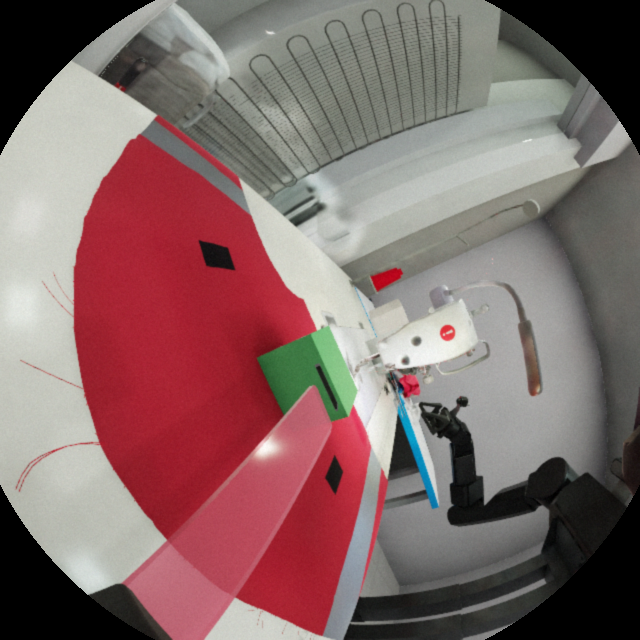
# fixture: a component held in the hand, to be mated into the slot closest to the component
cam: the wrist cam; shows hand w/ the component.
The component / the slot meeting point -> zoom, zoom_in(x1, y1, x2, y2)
zoom_in(160, 310, 410, 560)
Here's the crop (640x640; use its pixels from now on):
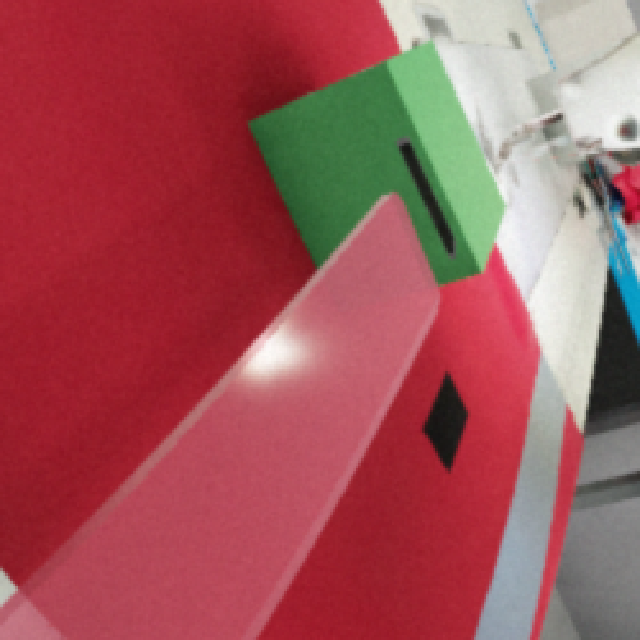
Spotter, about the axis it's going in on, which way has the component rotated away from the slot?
Clockwise
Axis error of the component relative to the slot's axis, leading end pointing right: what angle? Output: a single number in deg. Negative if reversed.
2
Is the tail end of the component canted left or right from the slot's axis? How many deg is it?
2° left
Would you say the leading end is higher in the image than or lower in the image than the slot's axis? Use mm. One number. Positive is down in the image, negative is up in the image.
2
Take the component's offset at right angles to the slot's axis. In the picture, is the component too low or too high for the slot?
It's too low in the picture.
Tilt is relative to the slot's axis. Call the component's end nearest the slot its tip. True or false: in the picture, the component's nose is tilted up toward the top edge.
True
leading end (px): (417, 249)
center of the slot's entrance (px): (429, 199)
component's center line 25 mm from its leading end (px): (383, 305)
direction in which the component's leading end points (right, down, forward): [0.30, -0.17, 0.94]
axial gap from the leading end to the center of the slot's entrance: 28 mm
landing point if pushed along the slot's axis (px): (443, 208)
